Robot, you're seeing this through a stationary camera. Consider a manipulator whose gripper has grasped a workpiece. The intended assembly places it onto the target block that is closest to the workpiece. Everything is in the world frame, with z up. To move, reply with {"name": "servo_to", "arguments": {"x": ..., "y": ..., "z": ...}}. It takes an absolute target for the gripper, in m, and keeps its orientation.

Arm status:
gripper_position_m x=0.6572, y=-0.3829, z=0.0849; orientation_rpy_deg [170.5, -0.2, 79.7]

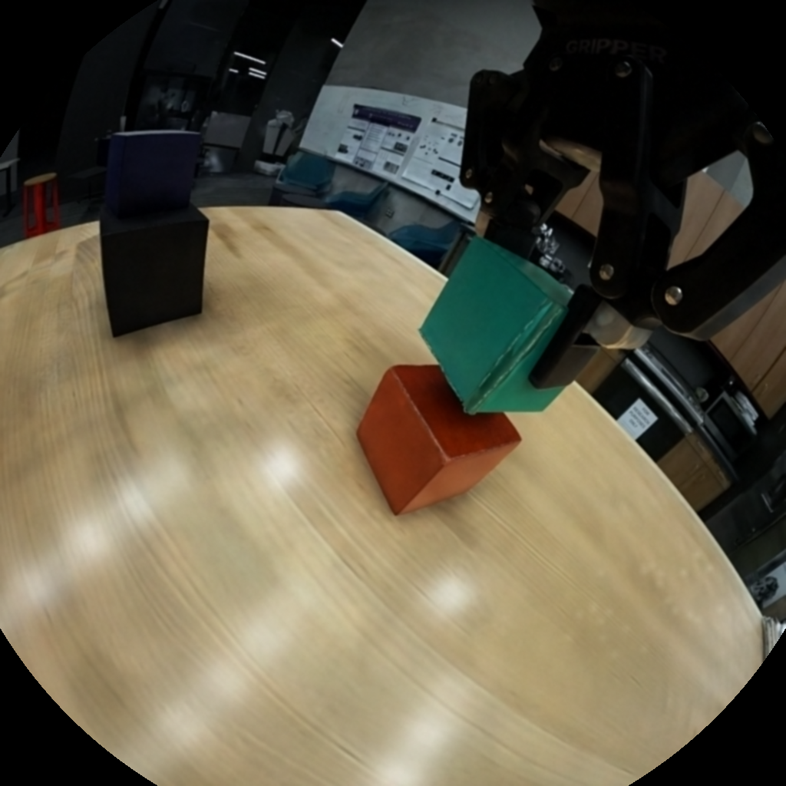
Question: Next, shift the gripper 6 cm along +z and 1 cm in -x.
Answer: {"name": "servo_to", "arguments": {"x": 0.6472, "y": -0.3829, "z": 0.1449}}
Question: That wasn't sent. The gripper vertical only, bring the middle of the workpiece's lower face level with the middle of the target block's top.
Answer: {"name": "servo_to", "arguments": {"x": 0.6572, "y": -0.3829, "z": 0.0669}}
